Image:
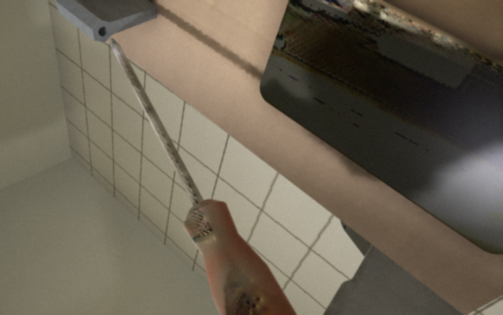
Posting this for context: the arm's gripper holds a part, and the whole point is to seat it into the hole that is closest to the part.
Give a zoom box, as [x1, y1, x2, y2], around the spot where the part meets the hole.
[50, 0, 150, 100]
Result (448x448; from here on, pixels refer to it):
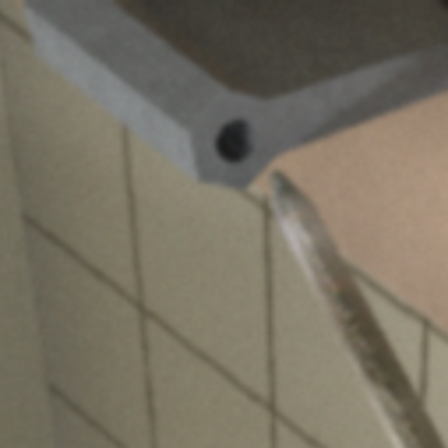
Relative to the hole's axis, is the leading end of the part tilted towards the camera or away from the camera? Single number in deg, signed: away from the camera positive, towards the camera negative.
+10
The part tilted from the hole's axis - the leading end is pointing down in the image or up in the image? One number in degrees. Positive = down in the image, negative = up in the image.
-16
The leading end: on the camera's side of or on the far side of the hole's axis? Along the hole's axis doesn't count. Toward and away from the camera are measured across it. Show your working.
Leading end at (276, 176), hole at (236, 141)
Gap along the axis ≈ 3.0 mm
Pushed straight in, it lands at (262, 165)
Its miss has a component of 35.9 px away from the camera
Scale that way ≈ 6.08 px/mm
Offset = 35.9 / 6.08 = 5.9 mm
Answer: Far side
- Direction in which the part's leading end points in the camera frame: [-0.50, -0.76, 0.42]
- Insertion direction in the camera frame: [-0.75, -0.59, 0.29]
